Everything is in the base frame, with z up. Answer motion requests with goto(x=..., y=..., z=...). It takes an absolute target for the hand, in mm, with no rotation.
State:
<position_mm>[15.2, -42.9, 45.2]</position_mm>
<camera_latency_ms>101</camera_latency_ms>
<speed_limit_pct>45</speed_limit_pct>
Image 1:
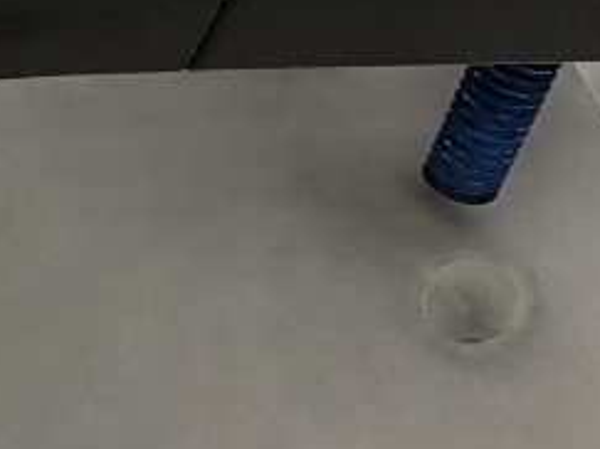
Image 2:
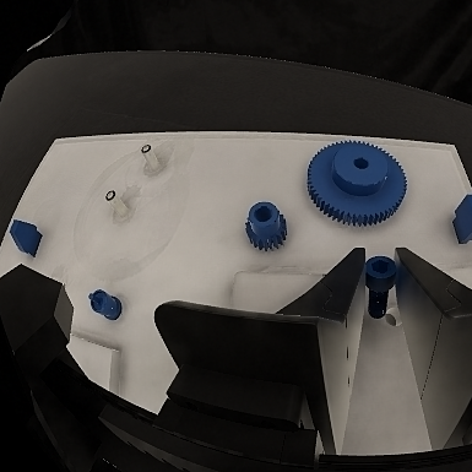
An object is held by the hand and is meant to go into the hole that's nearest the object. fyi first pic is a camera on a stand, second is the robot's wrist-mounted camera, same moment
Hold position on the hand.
goto(x=15.2, y=-42.9, z=45.2)
